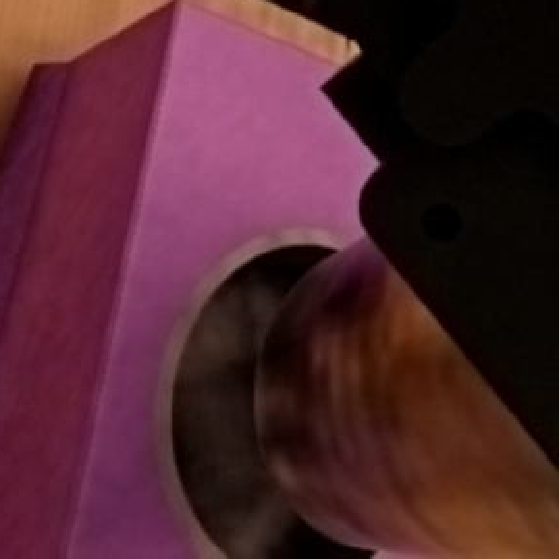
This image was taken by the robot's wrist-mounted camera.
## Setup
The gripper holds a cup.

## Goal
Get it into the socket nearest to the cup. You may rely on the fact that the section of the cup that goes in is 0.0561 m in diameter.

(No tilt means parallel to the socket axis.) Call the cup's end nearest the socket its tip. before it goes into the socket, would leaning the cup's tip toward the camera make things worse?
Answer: no
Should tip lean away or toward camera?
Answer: toward
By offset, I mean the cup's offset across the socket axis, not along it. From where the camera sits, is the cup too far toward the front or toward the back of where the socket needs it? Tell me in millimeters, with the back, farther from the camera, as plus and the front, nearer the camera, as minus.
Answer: +7.7 mm
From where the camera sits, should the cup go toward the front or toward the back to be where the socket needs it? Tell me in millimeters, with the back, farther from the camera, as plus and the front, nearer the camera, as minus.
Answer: -7.7 mm
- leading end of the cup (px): [370, 391]
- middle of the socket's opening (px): [315, 404]
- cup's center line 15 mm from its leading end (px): [422, 380]
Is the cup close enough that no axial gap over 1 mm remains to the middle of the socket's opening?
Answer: no
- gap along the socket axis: 6.3 mm
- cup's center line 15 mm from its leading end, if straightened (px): [425, 379]
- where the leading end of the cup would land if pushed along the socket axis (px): [348, 396]
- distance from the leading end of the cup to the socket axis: 7.7 mm
